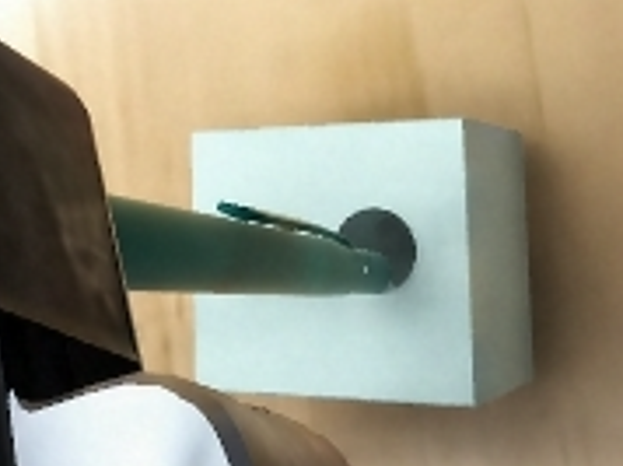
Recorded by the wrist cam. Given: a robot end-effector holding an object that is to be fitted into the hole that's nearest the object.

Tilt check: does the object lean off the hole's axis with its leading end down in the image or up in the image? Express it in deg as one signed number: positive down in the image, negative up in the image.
4
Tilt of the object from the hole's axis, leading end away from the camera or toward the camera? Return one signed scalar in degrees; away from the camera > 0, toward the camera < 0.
4
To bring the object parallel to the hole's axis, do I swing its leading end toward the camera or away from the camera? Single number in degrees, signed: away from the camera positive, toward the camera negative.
-4
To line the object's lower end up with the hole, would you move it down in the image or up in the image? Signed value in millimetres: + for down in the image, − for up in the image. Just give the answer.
-3.1
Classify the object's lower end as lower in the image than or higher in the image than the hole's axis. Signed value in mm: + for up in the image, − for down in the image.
-3.1
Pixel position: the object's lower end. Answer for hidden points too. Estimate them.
(372, 273)
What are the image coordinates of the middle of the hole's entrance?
(374, 250)
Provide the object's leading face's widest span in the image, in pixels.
42 px
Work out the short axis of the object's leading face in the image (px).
41 px
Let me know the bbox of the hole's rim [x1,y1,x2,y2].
[333, 207, 416, 294]
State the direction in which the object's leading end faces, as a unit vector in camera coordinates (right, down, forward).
[0.44, 0.17, 0.88]
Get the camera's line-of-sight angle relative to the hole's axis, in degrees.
19°
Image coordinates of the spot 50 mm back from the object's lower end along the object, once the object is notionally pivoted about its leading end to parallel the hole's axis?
(222, 289)
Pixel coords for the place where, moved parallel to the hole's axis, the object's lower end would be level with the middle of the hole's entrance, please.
(376, 272)
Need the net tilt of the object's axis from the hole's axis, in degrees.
5°
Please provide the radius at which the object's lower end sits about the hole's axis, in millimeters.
3.1 mm
